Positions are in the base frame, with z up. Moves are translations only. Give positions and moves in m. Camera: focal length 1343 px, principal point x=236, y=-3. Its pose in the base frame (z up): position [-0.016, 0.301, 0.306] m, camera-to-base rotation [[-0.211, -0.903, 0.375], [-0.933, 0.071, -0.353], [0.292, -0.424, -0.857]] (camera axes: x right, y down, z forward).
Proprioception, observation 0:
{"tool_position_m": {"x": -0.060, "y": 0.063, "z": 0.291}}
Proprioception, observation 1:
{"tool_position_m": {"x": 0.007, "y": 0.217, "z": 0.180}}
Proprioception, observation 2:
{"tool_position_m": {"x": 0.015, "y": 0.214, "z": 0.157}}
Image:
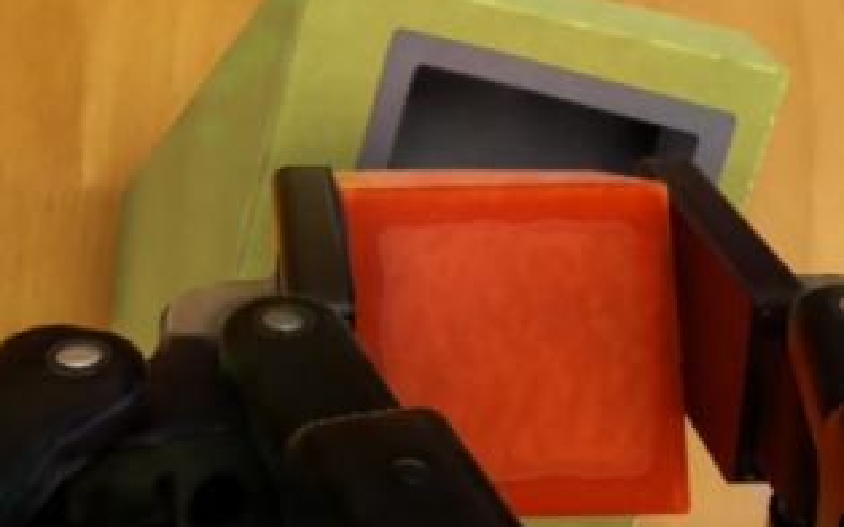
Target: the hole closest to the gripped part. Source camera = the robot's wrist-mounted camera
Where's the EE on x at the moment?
0.015
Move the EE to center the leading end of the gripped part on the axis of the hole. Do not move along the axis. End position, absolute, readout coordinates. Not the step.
{"x": 0.016, "y": 0.206, "z": 0.163}
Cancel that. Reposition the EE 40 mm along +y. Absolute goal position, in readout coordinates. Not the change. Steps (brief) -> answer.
Now at {"x": 0.015, "y": 0.214, "z": 0.157}
Move by {"x": 0.000, "y": 0.040, "z": 0.000}
x: 0.015 + 0.000 = 0.015
y: 0.214 + 0.040 = 0.254
z: 0.157 + 0.000 = 0.157
Answer: {"x": 0.015, "y": 0.254, "z": 0.157}
